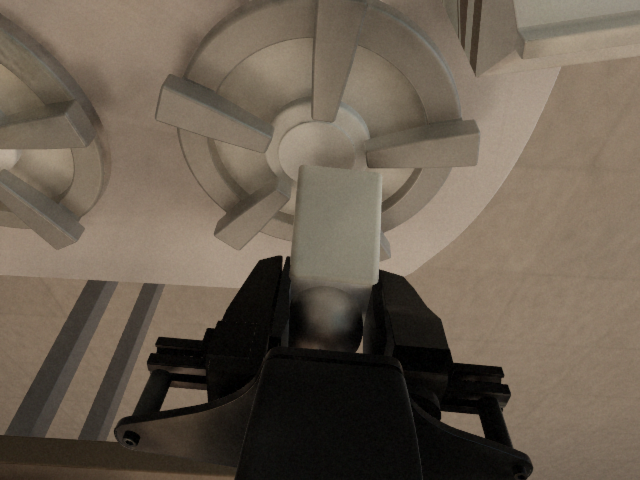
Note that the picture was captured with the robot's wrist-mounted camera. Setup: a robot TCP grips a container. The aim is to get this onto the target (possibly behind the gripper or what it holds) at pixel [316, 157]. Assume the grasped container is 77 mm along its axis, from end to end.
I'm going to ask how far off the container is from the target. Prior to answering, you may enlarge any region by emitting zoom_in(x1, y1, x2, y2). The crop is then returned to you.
zoom_in(170, 60, 480, 370)
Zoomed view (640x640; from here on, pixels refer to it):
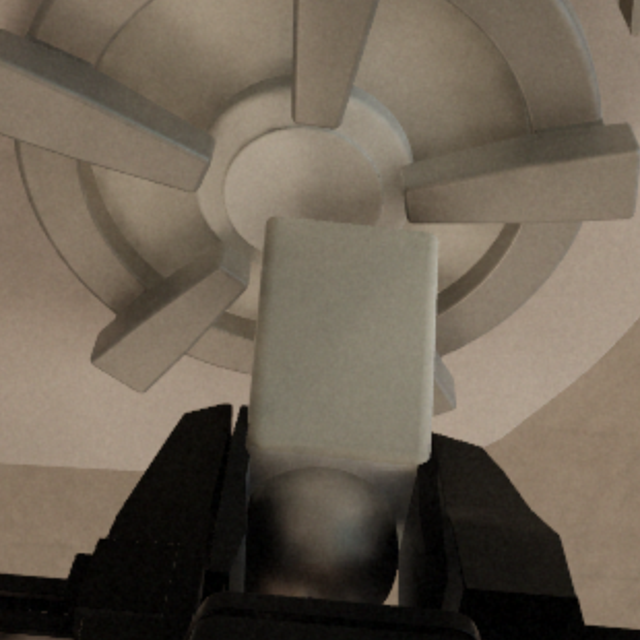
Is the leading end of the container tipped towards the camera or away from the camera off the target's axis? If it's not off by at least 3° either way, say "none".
none
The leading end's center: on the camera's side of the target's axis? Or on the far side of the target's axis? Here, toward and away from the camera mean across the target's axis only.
far side
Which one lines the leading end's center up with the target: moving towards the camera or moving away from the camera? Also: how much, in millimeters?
towards, 7.0 mm
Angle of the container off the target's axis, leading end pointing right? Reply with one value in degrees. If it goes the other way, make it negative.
1
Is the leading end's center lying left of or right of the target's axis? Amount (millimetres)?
right, 10.0 mm
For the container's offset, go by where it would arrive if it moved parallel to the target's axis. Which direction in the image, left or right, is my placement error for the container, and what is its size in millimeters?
Right, 10.0 mm
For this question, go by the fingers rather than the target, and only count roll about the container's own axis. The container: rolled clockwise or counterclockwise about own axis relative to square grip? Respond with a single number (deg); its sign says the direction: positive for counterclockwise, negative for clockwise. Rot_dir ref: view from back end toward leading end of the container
-2
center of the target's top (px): (302, 200)
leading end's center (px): (343, 288)
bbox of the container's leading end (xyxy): [258, 212, 440, 355]
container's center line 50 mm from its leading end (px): (331, 478)
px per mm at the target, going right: 4.5
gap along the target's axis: 21.1 mm
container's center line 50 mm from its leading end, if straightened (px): (337, 477)
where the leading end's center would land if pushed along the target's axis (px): (345, 228)
